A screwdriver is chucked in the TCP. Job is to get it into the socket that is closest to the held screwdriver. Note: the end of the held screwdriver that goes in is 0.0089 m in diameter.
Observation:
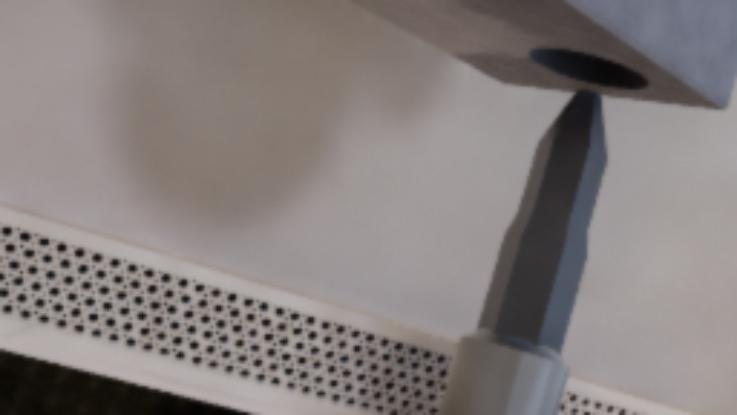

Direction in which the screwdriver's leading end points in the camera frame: [0.28, -0.93, 0.23]
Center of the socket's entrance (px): [588, 69]
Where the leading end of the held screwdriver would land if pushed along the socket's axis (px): [596, 66]
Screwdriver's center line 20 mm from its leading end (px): [521, 331]

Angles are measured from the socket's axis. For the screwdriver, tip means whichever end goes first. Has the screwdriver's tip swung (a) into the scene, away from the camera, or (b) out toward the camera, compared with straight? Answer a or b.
a

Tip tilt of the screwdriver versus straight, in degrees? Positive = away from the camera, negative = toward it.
+5°

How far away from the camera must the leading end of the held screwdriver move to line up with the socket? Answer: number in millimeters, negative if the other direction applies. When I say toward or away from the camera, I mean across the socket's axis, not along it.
1.9
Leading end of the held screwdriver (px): [589, 93]

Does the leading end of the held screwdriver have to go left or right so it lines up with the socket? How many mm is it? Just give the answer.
Left, 0.6 mm
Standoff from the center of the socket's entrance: 2.4 mm
